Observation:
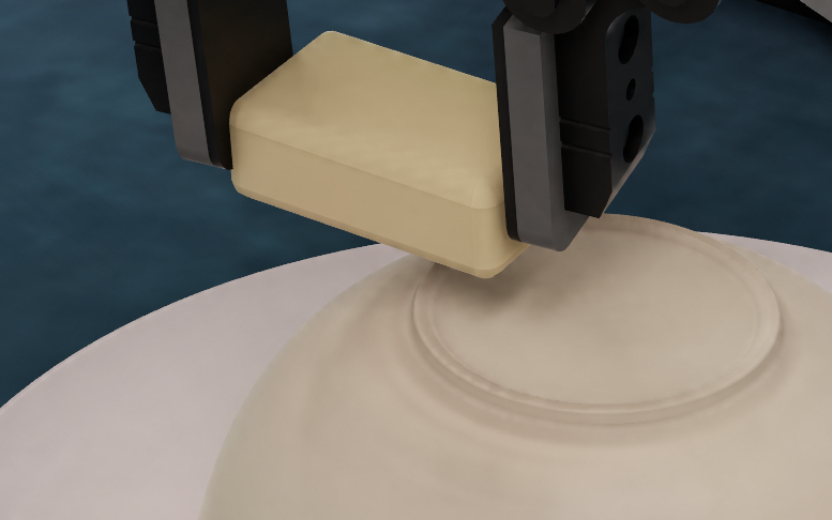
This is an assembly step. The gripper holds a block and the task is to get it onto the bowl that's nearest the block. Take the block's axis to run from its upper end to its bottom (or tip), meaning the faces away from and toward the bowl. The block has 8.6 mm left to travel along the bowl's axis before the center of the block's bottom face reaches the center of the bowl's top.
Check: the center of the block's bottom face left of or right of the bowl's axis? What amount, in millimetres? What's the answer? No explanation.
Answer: left, 25 mm
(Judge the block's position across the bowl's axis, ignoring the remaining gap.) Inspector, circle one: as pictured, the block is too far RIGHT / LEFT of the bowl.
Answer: Left
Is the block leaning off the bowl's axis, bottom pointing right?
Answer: yes
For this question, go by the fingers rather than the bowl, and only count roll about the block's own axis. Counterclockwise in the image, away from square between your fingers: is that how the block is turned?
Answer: No
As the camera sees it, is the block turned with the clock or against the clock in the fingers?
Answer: with
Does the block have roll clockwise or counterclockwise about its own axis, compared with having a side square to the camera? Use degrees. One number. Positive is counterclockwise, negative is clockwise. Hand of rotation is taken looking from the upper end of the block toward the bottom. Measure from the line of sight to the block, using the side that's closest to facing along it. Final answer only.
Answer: -35
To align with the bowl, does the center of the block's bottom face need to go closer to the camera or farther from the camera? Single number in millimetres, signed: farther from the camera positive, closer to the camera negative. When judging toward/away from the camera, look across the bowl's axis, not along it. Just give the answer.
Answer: -15
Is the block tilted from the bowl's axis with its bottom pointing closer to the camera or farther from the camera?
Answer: farther
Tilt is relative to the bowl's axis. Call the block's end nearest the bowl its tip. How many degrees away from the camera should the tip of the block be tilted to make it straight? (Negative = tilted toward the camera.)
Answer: -4°
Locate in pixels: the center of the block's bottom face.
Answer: (408, 198)
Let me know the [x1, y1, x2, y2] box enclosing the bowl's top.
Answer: [411, 216, 781, 418]
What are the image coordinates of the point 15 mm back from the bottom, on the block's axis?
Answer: (403, 106)
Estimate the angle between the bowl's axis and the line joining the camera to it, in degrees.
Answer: 57°
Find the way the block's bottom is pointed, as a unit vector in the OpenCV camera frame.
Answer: [0.03, 0.81, 0.59]
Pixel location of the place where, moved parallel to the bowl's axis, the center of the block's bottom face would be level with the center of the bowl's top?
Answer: (408, 252)
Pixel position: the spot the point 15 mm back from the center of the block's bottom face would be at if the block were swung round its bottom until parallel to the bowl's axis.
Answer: (408, 102)
